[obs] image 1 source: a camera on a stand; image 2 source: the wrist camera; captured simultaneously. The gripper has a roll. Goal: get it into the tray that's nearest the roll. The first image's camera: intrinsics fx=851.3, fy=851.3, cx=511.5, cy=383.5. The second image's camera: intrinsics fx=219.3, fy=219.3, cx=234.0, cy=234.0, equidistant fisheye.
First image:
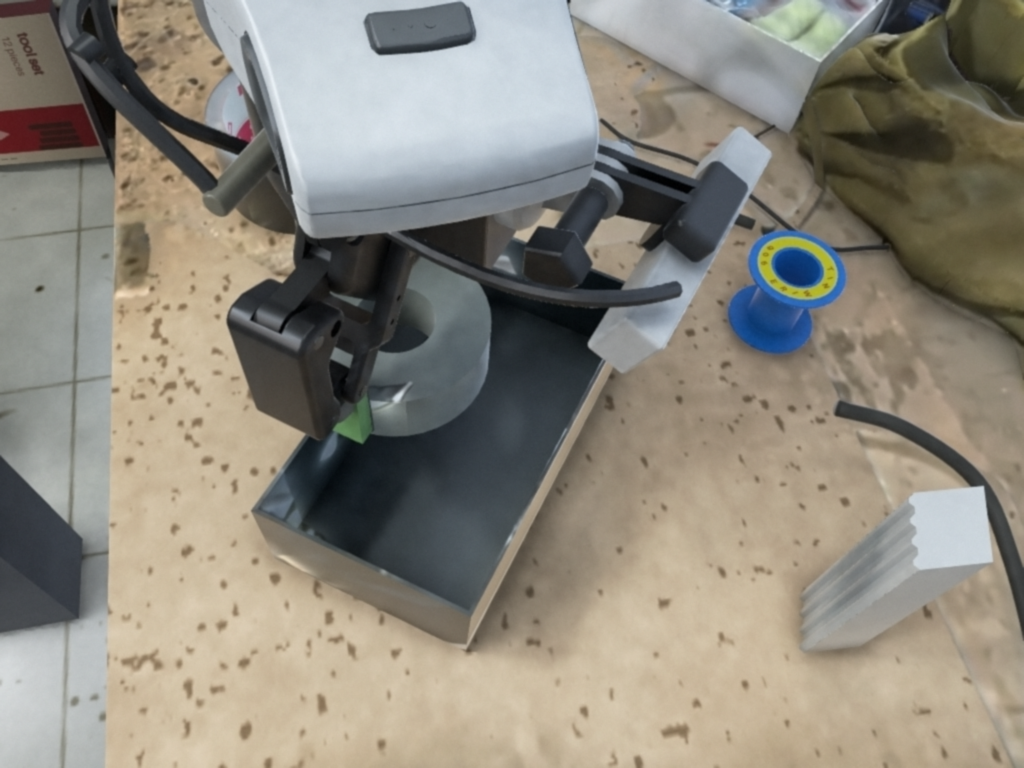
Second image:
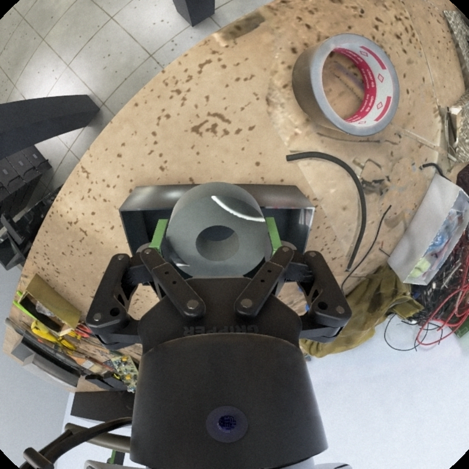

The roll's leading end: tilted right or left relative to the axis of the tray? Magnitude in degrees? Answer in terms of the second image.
0 degrees
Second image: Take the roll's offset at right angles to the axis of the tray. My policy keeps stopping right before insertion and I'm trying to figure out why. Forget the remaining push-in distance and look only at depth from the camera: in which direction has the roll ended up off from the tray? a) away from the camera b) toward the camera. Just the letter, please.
b
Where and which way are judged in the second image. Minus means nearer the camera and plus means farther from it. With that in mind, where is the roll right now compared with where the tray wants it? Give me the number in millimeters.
-33.1 mm
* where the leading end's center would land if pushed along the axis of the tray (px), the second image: (216, 222)
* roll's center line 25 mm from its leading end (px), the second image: (217, 242)
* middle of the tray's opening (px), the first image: (466, 389)
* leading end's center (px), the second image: (216, 225)
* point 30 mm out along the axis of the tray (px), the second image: (220, 272)
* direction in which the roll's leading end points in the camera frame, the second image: [-0.09, -0.55, 0.83]
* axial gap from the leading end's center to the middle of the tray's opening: 5.2 mm
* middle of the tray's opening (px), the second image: (218, 251)
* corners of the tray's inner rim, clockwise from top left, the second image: (121, 210), (314, 208), (295, 281), (142, 285)
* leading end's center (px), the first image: (398, 356)
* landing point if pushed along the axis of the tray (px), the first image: (398, 362)
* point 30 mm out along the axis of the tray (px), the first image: (467, 351)
